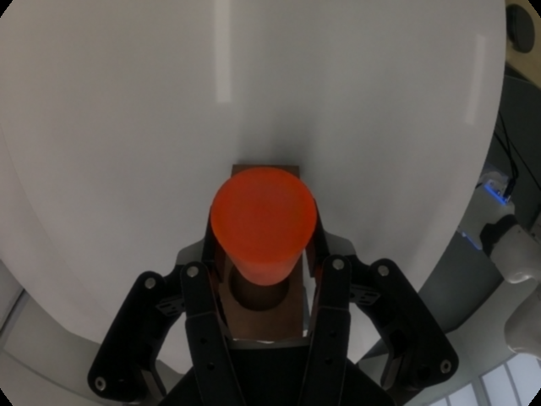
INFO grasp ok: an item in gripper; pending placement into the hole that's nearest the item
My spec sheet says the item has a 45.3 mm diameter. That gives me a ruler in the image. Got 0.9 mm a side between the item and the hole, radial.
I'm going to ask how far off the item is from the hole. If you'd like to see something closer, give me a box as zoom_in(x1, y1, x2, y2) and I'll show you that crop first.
zoom_in(150, 140, 340, 330)
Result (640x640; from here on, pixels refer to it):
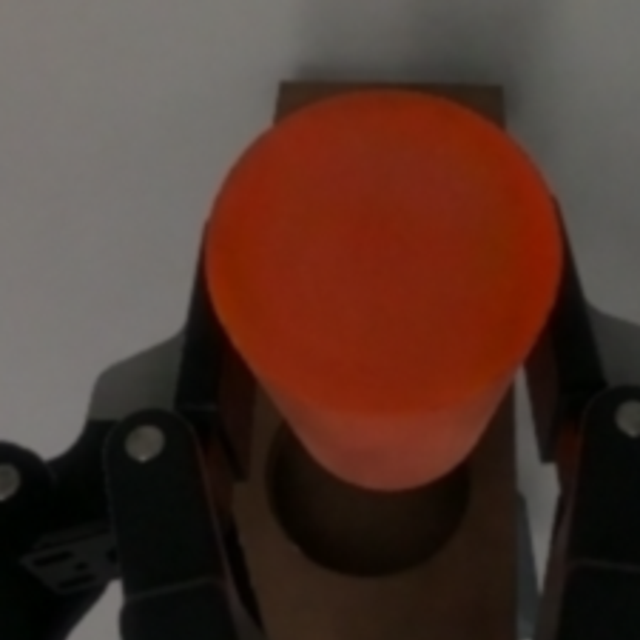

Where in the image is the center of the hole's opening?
(367, 474)

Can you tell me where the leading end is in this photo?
(389, 389)

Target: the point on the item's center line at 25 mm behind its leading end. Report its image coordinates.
(387, 358)

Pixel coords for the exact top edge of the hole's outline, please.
(369, 376)

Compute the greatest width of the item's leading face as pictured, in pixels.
202 px

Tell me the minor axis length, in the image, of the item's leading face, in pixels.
195 px

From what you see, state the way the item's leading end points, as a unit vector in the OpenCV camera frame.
[-0.01, 0.45, 0.89]

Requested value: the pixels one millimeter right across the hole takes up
4.4

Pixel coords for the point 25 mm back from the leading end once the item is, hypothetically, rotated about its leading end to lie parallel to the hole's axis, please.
(385, 350)

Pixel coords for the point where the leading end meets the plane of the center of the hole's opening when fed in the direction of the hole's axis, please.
(390, 400)

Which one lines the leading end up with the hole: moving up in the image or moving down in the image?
Down

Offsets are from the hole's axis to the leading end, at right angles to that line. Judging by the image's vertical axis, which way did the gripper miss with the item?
Up

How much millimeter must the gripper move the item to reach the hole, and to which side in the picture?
4.9 mm to the left

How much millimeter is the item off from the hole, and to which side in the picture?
4.9 mm to the right

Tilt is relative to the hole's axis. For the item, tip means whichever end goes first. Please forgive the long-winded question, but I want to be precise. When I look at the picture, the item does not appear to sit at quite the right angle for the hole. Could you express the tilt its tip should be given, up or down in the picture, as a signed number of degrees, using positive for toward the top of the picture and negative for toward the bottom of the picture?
-4°

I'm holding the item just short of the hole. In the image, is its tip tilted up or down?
Up
